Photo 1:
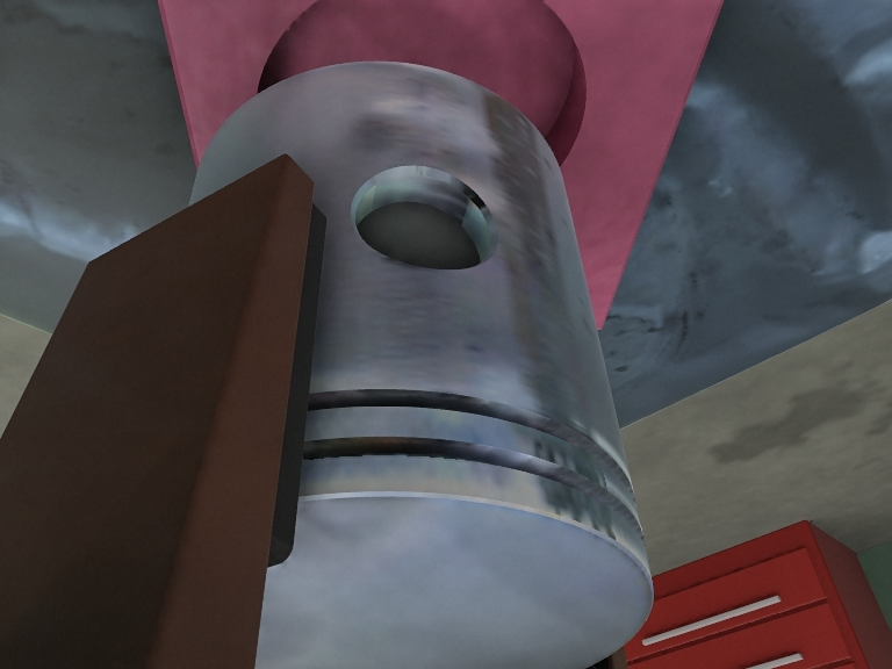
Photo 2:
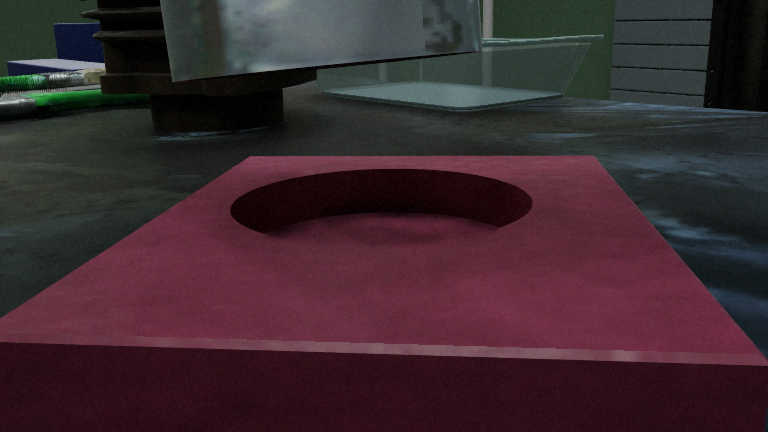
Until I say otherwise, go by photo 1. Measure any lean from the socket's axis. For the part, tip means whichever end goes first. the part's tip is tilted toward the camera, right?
no

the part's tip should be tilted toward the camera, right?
yes

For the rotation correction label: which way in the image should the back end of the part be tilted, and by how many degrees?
Right, 4°

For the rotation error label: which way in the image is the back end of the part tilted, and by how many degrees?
Left, 4°

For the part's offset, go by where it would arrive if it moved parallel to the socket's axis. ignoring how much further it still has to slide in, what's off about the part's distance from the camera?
it's too close

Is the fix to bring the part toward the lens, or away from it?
Away from the lens, 1 mm.

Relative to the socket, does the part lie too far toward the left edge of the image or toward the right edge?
It lies too far toward the left edge.

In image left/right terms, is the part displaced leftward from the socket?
Yes
